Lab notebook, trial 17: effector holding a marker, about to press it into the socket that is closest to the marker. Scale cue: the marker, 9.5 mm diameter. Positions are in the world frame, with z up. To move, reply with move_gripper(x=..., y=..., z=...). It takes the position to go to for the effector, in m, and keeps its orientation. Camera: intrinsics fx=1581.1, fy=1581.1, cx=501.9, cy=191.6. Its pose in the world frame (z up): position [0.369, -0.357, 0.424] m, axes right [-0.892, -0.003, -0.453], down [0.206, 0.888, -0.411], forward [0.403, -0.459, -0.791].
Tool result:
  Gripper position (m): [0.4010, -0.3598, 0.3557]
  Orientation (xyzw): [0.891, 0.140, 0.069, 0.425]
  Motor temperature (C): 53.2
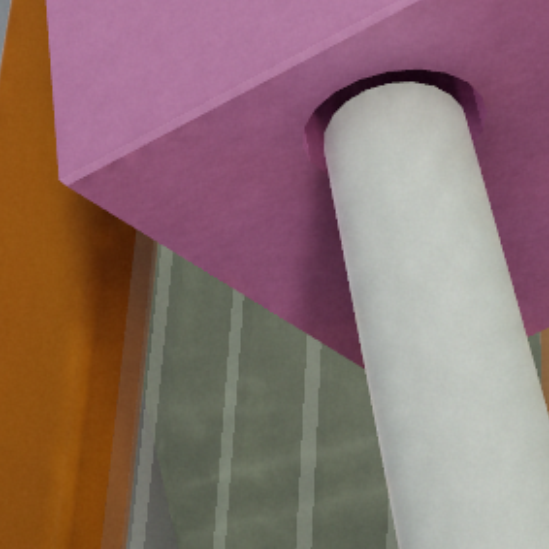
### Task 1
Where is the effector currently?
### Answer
[0.4010, -0.3598, 0.3557]

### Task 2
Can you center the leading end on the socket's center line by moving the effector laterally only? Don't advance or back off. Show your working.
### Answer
Now at [0.4010, -0.3598, 0.3557]
Move by [0.0006, 0.0001, -0.0015]
x: 0.4010 + 0.0006 = 0.4016
y: -0.3598 + 0.0001 = -0.3597
z: 0.3557 - 0.0015 = 0.3542
Answer: move_gripper(x=0.4016, y=-0.3597, z=0.3542)

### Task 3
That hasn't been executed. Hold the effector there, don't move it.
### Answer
move_gripper(x=0.4010, y=-0.3598, z=0.3557)
